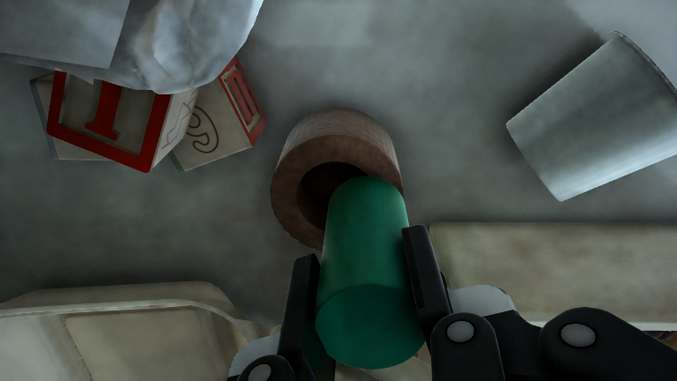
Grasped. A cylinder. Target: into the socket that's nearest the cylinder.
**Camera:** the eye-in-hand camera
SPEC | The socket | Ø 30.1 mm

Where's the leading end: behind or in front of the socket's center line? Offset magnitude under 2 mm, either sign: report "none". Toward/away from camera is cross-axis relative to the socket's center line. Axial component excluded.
Behind
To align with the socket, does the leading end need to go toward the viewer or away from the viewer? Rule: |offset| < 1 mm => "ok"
Toward
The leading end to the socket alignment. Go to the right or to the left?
Left
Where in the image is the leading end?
(366, 210)
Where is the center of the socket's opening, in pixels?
(336, 198)
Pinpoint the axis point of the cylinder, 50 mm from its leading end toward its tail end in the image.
(371, 303)
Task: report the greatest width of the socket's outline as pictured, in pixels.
81 px
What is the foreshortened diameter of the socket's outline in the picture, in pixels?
71 px
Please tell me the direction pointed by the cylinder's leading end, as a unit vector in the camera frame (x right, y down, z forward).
[0.03, -0.46, 0.89]
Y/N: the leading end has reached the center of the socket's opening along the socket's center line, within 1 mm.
Yes
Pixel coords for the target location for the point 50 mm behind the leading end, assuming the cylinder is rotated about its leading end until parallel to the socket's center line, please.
(372, 303)
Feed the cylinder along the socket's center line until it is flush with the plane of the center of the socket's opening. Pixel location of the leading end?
(366, 209)
